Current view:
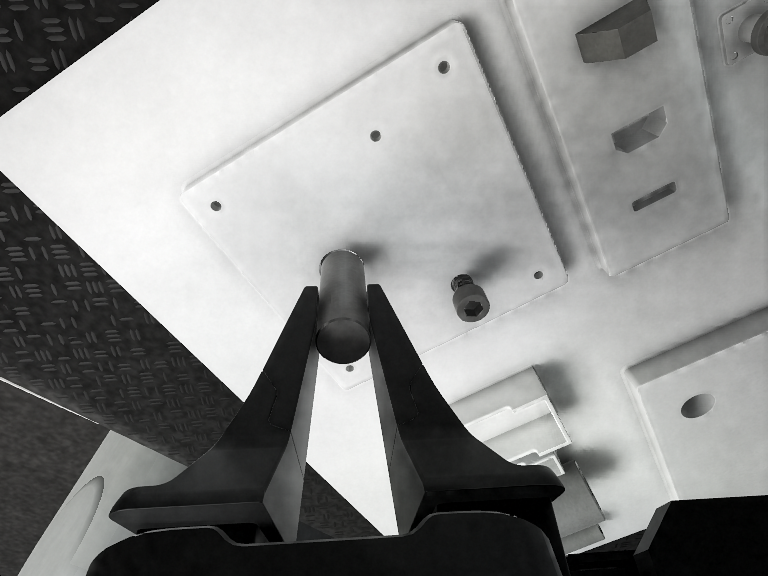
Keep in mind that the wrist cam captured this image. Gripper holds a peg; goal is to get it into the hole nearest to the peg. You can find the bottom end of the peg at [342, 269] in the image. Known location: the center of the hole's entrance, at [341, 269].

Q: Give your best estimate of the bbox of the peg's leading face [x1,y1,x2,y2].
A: [321, 249, 364, 288]
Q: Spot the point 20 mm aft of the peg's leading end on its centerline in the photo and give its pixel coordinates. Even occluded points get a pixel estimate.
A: [342, 294]
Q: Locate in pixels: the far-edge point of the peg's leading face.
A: [343, 288]
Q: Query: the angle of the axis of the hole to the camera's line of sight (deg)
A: 29.7
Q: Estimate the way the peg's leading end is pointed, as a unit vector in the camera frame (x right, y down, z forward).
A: [-0.08, -0.45, 0.89]
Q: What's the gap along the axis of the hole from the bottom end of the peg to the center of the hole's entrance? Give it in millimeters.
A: 7 mm
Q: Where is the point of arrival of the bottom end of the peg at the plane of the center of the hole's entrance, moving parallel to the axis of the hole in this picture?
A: [342, 261]
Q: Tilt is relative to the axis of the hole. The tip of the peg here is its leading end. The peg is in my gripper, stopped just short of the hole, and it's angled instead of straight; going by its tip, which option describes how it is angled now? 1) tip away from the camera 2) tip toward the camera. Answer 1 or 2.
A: 1
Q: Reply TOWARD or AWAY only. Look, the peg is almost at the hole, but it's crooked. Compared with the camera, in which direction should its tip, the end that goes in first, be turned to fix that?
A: TOWARD
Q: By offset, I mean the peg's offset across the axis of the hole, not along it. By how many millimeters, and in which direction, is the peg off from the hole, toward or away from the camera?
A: 4 mm toward the camera
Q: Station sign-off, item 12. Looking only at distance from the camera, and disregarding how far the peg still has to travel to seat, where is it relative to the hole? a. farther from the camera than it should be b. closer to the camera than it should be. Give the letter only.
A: b
